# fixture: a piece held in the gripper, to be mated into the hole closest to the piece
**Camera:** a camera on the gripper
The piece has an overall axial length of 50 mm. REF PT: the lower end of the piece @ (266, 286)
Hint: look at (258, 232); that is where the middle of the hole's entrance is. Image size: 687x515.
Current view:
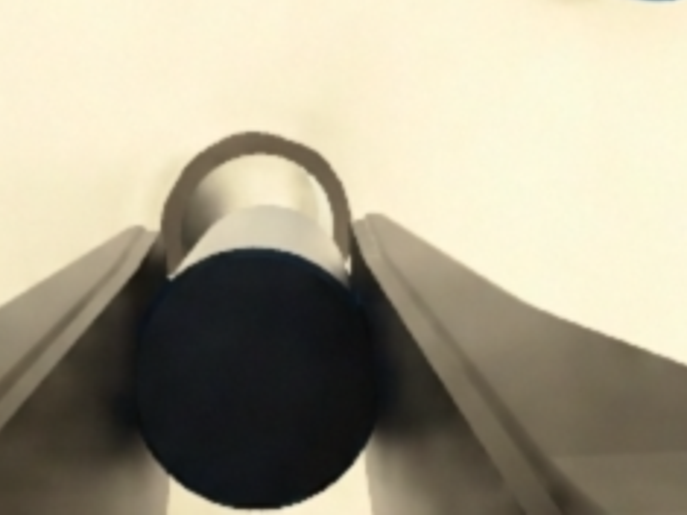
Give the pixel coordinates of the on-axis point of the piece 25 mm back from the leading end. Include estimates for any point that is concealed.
(262, 321)
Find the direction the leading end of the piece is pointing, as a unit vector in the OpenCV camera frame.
[0.04, 0.13, 0.99]
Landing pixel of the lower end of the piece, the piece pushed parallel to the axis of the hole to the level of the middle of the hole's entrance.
(241, 250)
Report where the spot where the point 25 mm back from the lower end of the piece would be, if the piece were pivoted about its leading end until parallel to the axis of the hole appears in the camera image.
(325, 370)
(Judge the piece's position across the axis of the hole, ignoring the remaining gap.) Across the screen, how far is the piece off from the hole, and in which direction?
1.8 mm to the left
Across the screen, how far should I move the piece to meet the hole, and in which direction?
1.8 mm to the right
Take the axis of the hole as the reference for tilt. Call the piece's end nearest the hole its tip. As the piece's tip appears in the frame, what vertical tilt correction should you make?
Tip tilted up
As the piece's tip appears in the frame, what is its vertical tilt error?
Tip tilted down
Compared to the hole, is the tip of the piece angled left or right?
Right.
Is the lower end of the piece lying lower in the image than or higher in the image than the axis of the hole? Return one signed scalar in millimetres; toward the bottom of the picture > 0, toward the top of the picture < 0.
+1.9
